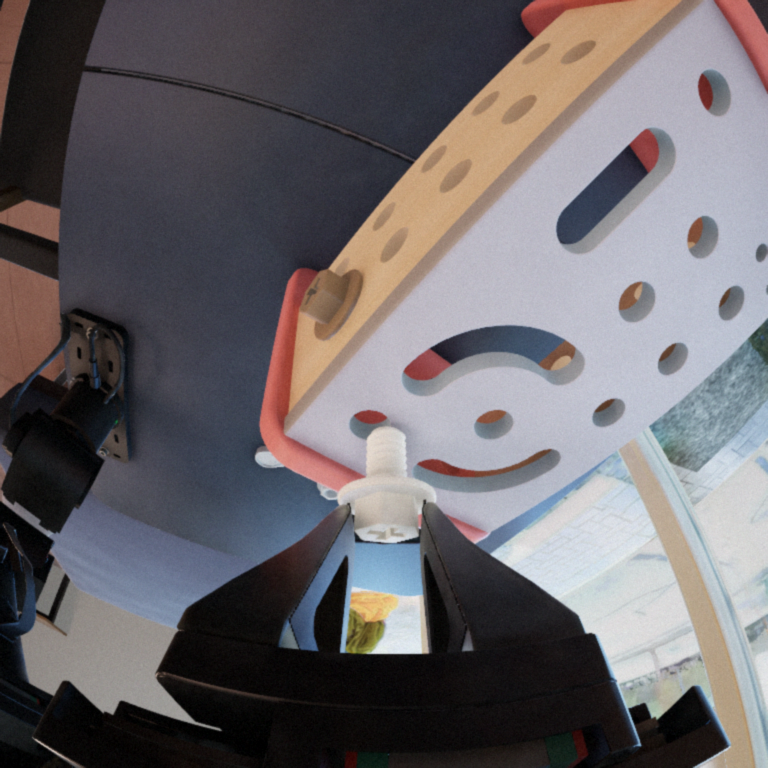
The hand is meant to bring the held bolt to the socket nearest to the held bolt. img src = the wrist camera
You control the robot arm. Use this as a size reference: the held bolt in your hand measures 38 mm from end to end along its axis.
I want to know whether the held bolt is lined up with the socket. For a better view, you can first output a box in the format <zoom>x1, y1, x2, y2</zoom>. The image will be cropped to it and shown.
<zoom>300, 380, 470, 550</zoom>
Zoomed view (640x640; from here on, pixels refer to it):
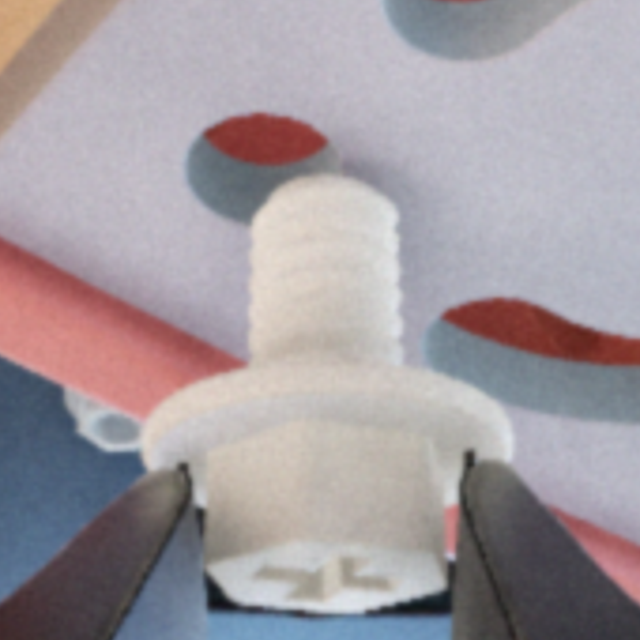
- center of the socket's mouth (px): x=263, y=172
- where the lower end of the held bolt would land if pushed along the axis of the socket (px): x=328, y=185
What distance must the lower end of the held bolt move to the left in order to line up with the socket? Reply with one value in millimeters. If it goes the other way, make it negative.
6
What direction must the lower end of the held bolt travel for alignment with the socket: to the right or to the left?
left
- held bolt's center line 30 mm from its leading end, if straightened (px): x=327, y=457
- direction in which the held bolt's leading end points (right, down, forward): [-0.01, -0.77, 0.64]
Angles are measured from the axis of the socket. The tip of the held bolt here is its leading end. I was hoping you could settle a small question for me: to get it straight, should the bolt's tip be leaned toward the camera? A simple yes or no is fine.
No
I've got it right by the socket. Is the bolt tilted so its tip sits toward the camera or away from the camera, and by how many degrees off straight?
Tip toward the camera, 12.0°
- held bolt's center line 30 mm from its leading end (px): x=332, y=490
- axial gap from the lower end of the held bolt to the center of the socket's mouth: 3 mm
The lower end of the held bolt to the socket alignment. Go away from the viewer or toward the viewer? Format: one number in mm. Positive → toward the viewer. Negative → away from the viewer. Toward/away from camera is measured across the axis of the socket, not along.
2
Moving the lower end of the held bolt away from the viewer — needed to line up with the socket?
no
